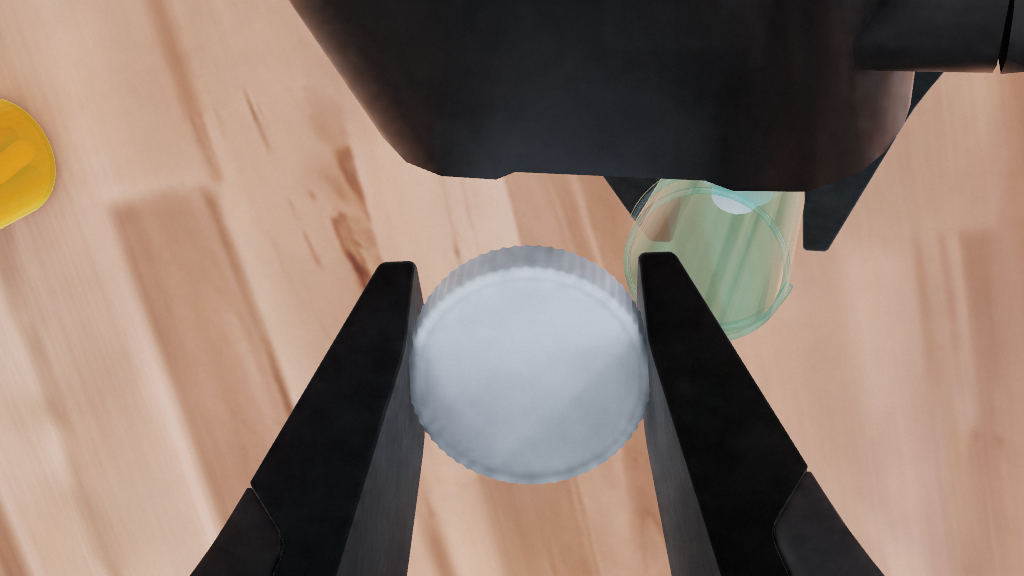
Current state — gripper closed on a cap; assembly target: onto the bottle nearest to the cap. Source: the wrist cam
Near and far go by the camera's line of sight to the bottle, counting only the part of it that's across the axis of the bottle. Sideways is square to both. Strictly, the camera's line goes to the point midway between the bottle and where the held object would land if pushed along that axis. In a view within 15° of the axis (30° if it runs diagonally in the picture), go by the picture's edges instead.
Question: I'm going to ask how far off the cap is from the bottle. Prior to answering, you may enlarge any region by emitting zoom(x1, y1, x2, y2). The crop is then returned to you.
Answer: zoom(300, 46, 830, 576)
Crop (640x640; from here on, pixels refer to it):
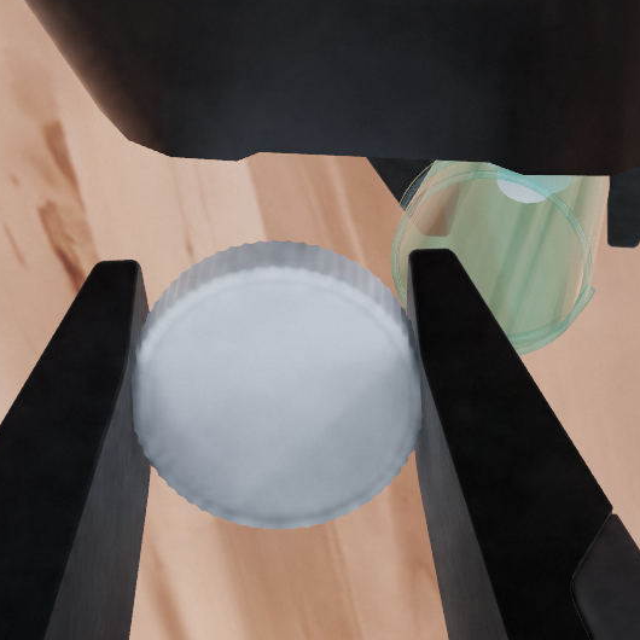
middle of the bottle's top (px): (488, 267)
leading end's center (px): (278, 371)
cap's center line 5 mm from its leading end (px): (276, 396)
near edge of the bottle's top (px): (533, 180)
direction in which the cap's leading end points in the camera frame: [0.04, -0.40, 0.92]
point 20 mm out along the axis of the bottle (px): (463, 337)
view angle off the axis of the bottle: 22.0 degrees
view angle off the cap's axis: 26.4 degrees
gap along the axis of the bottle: 37.9 mm
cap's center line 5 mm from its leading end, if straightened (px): (263, 395)
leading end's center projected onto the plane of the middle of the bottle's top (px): (362, 234)
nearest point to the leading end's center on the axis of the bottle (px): (434, 415)

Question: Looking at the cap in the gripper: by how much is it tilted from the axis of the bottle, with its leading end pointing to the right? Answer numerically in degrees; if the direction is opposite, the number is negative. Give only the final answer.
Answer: -13.0

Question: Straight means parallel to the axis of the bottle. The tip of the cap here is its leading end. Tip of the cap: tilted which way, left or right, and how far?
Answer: 13.0° to the left

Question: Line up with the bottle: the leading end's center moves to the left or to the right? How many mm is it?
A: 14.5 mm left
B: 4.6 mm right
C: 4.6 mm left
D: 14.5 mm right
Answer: D
